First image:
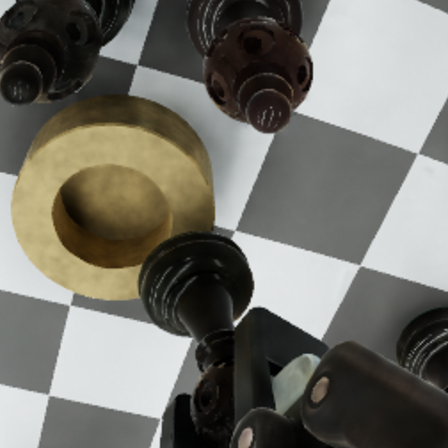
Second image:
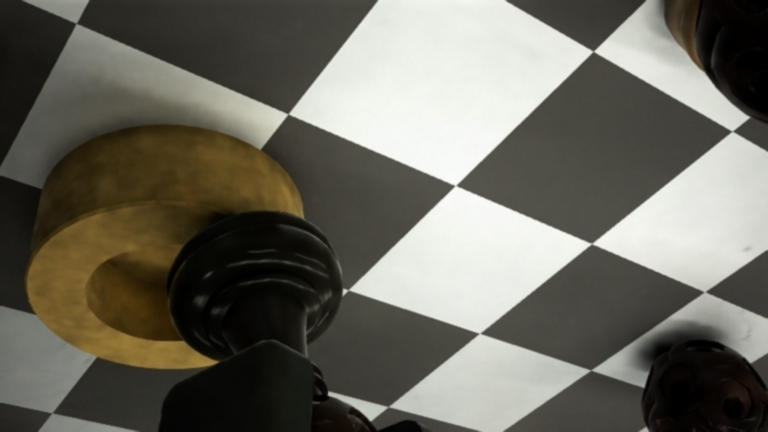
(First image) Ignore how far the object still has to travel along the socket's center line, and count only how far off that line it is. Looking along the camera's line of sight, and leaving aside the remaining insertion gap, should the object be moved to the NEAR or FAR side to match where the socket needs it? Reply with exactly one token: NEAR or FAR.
NEAR

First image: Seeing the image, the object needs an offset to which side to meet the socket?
The left

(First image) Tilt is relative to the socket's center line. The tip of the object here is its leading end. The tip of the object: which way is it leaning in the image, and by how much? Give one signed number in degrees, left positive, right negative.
14°

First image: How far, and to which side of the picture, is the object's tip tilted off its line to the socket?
14° to the left

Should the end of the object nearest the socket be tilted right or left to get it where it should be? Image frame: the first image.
right

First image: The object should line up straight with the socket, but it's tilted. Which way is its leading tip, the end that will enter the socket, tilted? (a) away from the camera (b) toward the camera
b
